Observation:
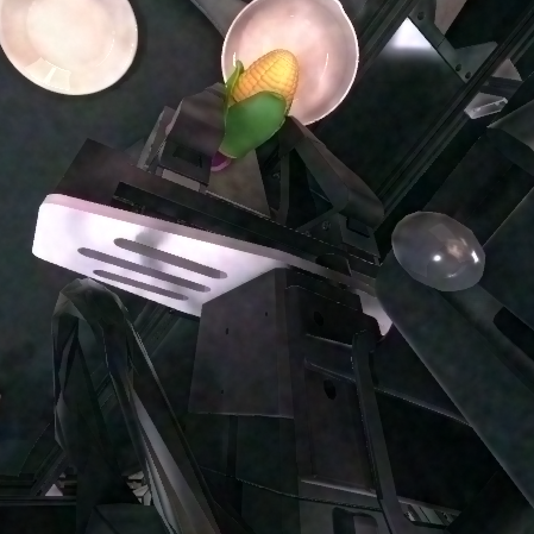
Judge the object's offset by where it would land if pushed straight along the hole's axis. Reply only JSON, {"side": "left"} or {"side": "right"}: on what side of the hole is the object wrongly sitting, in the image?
{"side": "right"}

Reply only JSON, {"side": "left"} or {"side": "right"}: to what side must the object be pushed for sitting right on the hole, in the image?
{"side": "left"}

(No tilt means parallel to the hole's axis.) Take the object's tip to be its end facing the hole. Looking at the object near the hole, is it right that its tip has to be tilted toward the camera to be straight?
Yes
